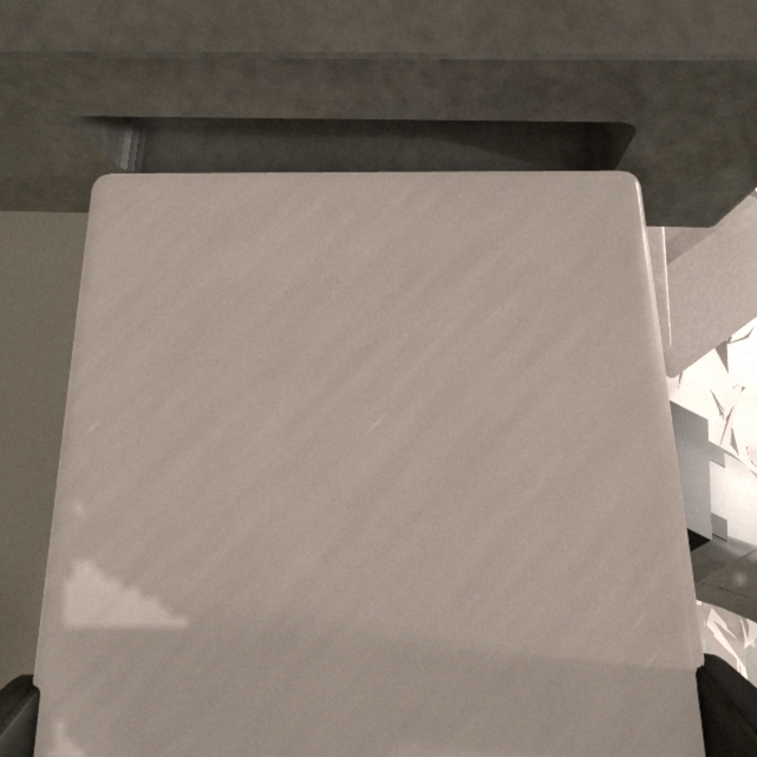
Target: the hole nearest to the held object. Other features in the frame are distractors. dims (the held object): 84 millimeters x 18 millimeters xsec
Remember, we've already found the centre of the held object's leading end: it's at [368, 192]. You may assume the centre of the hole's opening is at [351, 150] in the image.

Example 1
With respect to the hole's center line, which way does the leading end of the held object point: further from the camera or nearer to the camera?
further
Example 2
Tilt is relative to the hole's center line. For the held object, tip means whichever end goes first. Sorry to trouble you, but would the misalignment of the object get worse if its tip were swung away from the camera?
Yes
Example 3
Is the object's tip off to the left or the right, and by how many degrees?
The left, 4°
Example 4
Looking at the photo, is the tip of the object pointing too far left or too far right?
It's pointing too far left.
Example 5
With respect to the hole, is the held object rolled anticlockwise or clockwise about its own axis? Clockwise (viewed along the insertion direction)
clockwise
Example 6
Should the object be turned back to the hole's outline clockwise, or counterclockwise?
counterclockwise
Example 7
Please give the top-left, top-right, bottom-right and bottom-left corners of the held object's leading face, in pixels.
[92, 168], [640, 165], [605, 212], [128, 215]
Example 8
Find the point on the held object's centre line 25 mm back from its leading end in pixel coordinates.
[369, 340]
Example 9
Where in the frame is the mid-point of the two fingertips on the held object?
[371, 694]
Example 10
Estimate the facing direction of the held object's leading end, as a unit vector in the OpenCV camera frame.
[-0.01, -0.95, 0.30]
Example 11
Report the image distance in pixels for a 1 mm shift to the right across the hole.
6.1
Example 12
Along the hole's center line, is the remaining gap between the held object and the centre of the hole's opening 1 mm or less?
no
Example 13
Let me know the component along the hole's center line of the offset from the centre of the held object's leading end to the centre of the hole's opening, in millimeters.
7
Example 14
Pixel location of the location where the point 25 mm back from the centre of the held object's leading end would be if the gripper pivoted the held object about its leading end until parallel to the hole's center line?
[358, 343]
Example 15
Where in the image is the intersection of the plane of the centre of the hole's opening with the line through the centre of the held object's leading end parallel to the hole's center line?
[370, 151]
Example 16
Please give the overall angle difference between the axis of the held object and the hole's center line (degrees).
6
